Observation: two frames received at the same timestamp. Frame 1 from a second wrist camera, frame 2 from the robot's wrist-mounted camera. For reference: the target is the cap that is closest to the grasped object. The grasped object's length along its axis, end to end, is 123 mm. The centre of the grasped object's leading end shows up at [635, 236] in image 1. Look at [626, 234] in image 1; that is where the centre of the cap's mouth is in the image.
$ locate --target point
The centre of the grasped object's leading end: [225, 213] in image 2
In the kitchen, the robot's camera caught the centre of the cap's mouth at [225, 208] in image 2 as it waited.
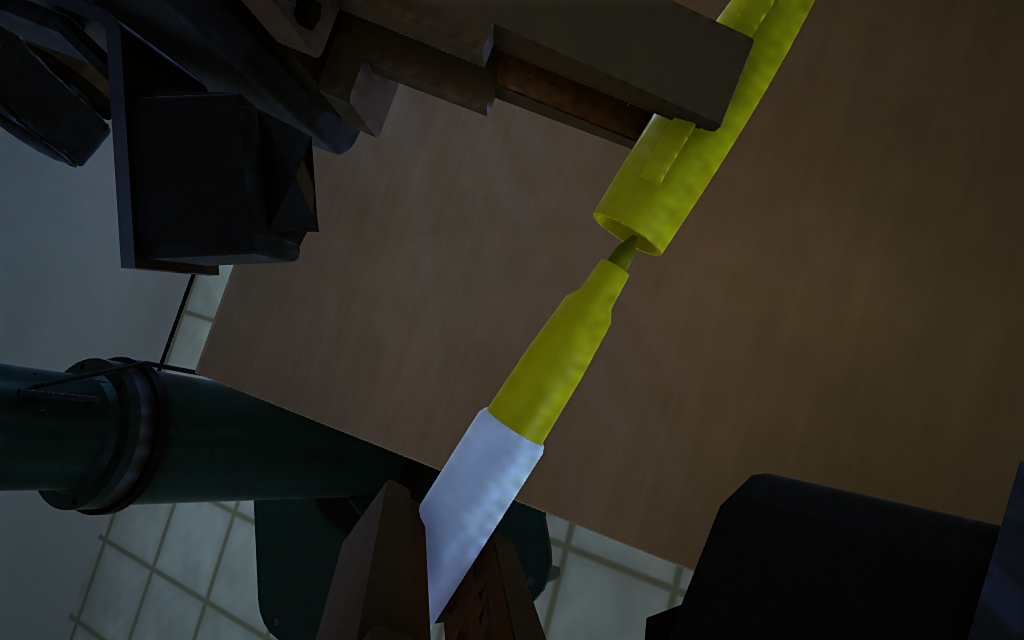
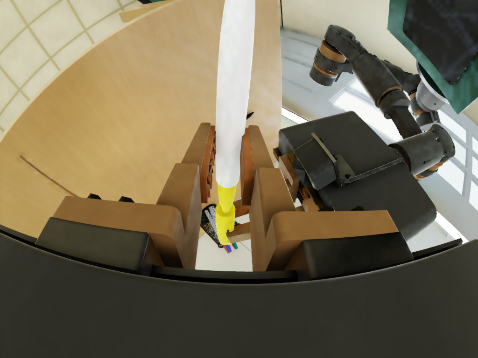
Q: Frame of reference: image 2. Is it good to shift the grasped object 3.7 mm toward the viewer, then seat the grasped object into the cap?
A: No. That move goes the wrong way. Shift the grasped object 3.7 mm away from the viewer. Then slide it straight in.

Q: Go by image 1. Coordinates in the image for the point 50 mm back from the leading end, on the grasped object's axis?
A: [467, 501]

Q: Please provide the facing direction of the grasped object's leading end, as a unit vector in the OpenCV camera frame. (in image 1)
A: [0.54, -0.84, 0.02]

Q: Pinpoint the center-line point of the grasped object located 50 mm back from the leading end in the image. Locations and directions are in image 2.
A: [228, 160]

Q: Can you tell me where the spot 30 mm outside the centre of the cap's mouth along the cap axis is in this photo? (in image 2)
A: [226, 180]

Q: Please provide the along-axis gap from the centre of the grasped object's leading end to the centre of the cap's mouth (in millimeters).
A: 0.2 mm

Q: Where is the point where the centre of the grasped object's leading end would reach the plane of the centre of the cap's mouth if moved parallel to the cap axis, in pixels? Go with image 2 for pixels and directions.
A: [225, 213]

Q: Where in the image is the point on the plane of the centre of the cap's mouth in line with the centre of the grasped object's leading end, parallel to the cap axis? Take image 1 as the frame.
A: [635, 235]
